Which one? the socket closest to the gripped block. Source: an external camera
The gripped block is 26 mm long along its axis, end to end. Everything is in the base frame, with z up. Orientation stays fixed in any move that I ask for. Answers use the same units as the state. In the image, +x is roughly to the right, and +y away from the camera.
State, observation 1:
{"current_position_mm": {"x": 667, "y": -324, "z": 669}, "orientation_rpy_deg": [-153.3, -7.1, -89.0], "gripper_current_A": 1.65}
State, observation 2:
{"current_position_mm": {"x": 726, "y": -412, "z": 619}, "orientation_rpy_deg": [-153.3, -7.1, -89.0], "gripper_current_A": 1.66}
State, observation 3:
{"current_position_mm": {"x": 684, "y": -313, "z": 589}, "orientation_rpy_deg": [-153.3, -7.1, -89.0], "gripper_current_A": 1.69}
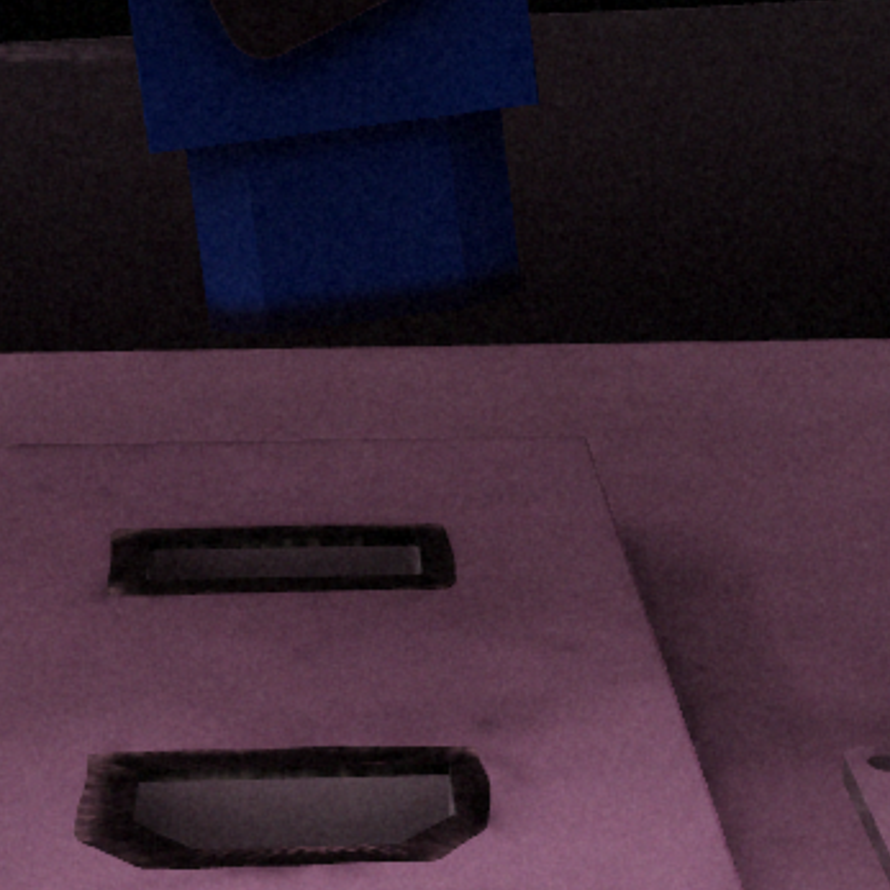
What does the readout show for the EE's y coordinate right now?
-313
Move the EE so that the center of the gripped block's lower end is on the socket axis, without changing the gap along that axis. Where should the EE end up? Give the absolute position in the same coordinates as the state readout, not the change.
{"x": 680, "y": -319, "z": 589}
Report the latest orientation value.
[-153.3, -7.1, -89.0]
